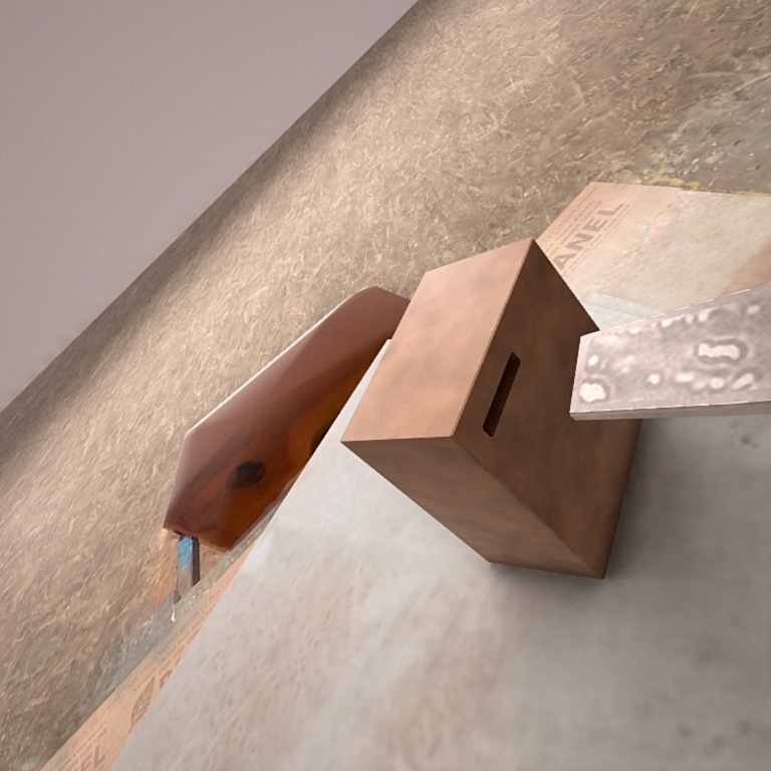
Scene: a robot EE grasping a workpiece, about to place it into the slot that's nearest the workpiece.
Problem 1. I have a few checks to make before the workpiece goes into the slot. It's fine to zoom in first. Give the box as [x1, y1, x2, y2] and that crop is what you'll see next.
[420, 220, 750, 550]
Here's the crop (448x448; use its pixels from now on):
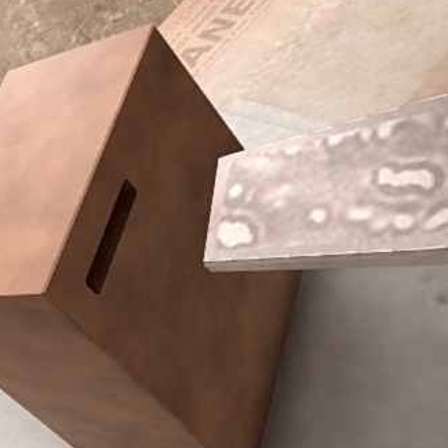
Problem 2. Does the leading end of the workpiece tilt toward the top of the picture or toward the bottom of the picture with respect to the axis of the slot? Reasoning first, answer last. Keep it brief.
Leading end at (216, 212)
20 mm back along its center line: (346, 191)
If it were straight, that would be at (346, 197)
The difference has a component of 5.8 px toward the top of the picture
At about 7.23 px/mm, that's 5.8 / 7.23 = 0.8 mm
Its rear end leans asin(0.8 / 20) = 2° that way, so its leading end points toward the bottom of the picture
Answer: Down
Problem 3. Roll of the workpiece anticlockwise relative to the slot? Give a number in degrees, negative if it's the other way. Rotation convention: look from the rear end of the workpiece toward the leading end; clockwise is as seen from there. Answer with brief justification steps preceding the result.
Across its leading end, its midline runs from (208, 269) to (223, 159)
Matched to the slot, that would run from (202, 264) to (228, 165)
So it's rolled about 10° anticlockwise
Answer: 10
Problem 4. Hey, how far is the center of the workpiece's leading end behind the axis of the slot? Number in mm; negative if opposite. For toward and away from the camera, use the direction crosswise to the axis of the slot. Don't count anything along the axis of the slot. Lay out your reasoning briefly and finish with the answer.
Leading end at (216, 212), slot at (112, 235)
Gap along the axis ≈ 19.1 mm
Pushed straight in, it lands at (117, 224)
Its miss has a component of 6.1 px away from the viewer
Scale that way ≈ 3.55 px/mm
Offset = 6.1 / 3.55 = 1.7 mm
Answer: 1.7
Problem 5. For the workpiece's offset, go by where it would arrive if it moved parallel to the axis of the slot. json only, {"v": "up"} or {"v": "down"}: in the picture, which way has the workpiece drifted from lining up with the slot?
{"v": "up"}
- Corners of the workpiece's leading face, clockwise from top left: (218, 154), (228, 164), (213, 274), (202, 265)
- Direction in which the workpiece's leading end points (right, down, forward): [-0.67, 0.14, 0.73]
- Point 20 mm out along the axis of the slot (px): (216, 224)
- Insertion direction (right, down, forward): [-0.66, 0.10, 0.74]
